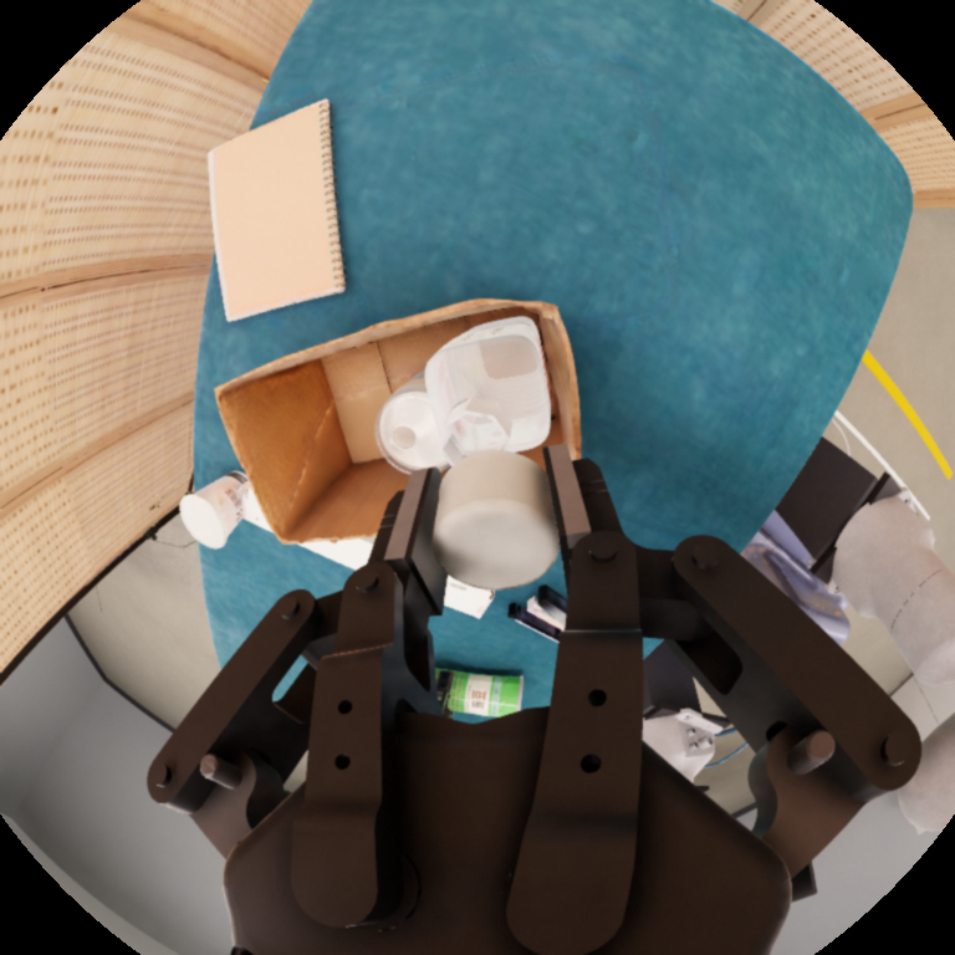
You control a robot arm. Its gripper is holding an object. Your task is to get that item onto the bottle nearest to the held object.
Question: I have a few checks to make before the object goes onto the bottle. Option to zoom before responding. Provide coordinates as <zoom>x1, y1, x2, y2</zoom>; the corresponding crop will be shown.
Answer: <zoom>400, 390, 610, 600</zoom>
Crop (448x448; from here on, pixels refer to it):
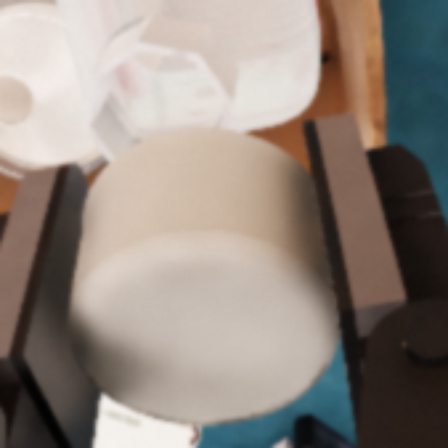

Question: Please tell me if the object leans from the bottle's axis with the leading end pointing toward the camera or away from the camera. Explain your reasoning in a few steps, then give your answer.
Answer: If it were straight, the object would be seen about 31° from end-on
It's seen about 40° from end-on
Its back end leans 40 - 31 = 9° away from the camera, so its leading end points toward the camera
Final answer: toward

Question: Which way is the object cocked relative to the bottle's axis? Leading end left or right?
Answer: left

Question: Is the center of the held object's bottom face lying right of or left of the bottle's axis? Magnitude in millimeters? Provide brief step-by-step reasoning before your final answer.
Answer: Leading end at (204, 229), bottle at (156, 116)
Gap along the axis ≈ 35.2 mm
Pushed straight on, it lands at (225, 125)
Its miss has a component of 68.5 px right
Scale that way ≈ 5.93 px/mm
Offset = 68.5 / 5.93 = 11.6 mm
Final answer: right, 11.6 mm
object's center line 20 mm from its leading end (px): (203, 341)
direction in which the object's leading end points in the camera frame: [0.04, -0.60, 0.80]
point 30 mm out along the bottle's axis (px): (124, 199)
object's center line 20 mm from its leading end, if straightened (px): (187, 318)
